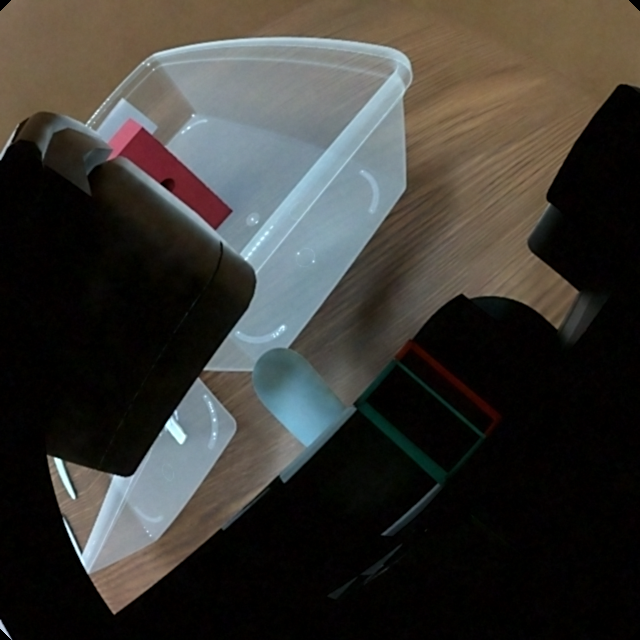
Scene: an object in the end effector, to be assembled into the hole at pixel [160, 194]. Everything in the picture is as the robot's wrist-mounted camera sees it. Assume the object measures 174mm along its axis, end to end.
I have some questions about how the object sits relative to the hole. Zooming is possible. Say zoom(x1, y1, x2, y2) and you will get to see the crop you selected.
zoom(100, 100, 480, 480)
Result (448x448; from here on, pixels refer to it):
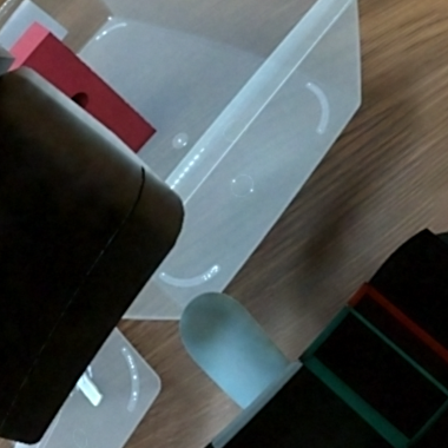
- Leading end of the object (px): (190, 301)
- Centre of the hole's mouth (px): (70, 111)
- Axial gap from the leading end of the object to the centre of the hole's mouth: 140.6 mm
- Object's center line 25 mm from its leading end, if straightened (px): (243, 361)
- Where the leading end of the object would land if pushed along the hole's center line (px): (45, 117)
